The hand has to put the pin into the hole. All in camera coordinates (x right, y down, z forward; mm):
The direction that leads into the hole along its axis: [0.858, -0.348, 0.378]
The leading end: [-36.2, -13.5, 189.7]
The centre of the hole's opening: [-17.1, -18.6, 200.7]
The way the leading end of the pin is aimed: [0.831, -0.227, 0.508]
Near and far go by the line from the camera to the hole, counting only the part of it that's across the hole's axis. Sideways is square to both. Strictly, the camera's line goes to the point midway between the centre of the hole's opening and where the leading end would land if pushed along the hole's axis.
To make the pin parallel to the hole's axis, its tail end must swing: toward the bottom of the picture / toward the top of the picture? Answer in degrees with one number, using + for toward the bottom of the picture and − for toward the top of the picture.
7

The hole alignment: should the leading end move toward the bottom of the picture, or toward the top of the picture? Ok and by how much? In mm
Down, 3 mm

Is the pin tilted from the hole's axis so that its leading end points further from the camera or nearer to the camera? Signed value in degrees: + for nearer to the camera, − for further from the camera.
-8

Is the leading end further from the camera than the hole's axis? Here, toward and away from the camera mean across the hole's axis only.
No
